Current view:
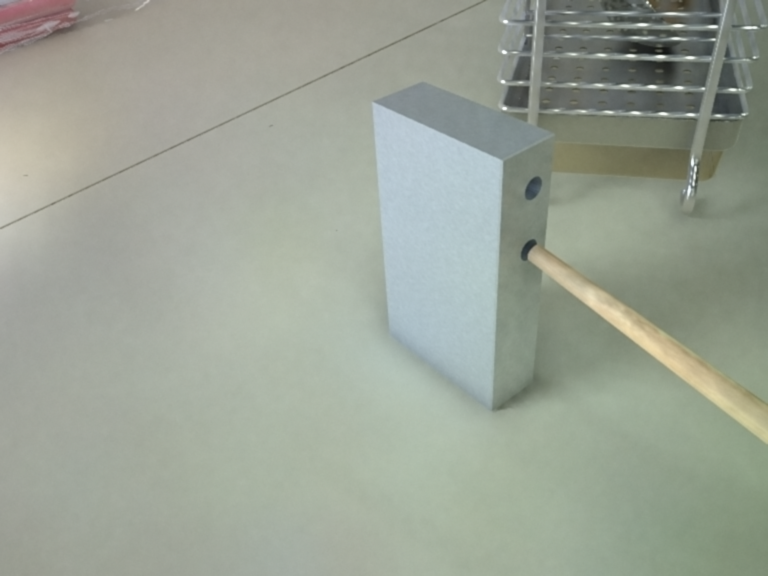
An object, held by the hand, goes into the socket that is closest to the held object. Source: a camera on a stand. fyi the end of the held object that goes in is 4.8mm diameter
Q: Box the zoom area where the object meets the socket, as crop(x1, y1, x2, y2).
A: crop(490, 190, 630, 330)
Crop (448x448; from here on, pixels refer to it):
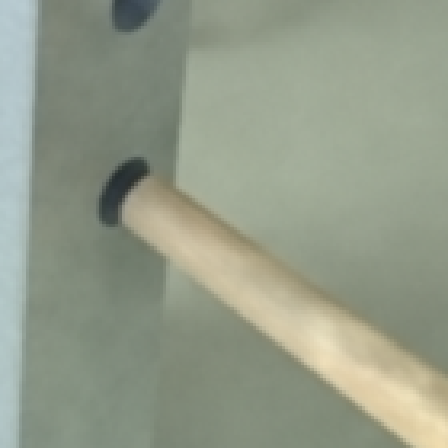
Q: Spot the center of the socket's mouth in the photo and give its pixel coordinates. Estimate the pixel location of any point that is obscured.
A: [124, 192]
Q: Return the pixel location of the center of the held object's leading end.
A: [139, 197]
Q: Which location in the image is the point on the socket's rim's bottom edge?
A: [104, 226]
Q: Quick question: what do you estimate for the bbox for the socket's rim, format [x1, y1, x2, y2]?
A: [97, 156, 150, 227]
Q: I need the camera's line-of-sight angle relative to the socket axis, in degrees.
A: 59
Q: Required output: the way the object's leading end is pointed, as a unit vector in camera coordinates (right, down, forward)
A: [-0.65, -0.57, 0.50]
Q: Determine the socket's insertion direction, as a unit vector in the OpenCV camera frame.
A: [-0.64, -0.45, 0.63]
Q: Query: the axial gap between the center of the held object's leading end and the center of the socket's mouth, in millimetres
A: 2.6
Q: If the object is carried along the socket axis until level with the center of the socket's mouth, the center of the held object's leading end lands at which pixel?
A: [111, 182]
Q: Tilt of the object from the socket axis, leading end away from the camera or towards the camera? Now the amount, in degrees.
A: 8° towards
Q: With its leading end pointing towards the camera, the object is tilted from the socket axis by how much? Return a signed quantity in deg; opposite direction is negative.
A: 8
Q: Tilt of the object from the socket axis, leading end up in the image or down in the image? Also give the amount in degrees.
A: 7° up
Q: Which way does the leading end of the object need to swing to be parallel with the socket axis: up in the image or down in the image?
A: down
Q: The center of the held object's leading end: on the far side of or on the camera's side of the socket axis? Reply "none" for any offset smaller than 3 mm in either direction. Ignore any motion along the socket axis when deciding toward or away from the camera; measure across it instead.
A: none
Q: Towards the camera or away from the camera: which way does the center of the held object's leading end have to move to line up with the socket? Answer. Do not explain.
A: away
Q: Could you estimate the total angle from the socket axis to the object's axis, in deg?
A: 10
